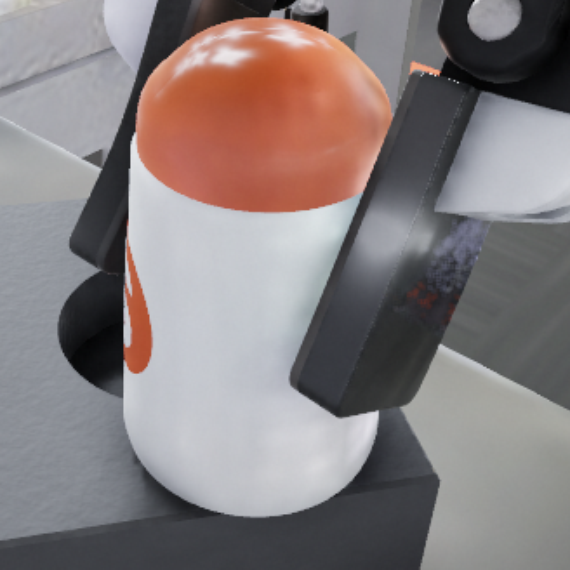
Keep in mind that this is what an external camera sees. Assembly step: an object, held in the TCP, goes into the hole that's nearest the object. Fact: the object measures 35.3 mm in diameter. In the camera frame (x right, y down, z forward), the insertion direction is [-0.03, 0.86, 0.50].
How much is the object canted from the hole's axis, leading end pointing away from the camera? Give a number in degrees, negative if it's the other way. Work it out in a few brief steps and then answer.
Leading end at [249, 414]
50 mm back along its center line: [264, 103]
If it were straight, that would be at [275, 97]
The difference has a component of 6.5 px toward the camera
At about 3.98 px/mm, that's 6.5 / 3.98 = 1.6 mm
Its back end leans asin(1.6 / 50) = 2° that way, so its leading end points away from the camera
Answer: +2

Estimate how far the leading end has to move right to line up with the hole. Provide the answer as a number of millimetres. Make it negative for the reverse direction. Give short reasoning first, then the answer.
Leading end at [249, 414], hole at [172, 323]
Gap along the axis ≈ 1.0 mm
Pushed straight in, it lands at [248, 419]
Its miss has a component of 81.1 px right
Scale that way ≈ 6.63 px/mm
Offset = 81.1 / 6.63 = 12.2 mm
Answer: -12.2

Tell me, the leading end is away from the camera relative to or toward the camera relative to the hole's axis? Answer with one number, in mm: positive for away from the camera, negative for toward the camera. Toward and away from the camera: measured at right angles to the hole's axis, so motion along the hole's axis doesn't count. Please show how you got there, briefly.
Leading end at [249, 414], hole at [172, 323]
Gap along the axis ≈ 1.0 mm
Pushed straight in, it lands at [248, 419]
Its miss has a component of 91.2 px toward the camera
Scale that way ≈ 4.63 px/mm
Offset = 91.2 / 4.63 = 19.7 mm
Answer: -19.7

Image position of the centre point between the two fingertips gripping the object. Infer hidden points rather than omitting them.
[229, 323]

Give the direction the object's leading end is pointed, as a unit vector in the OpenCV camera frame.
[0.00, 0.85, 0.53]
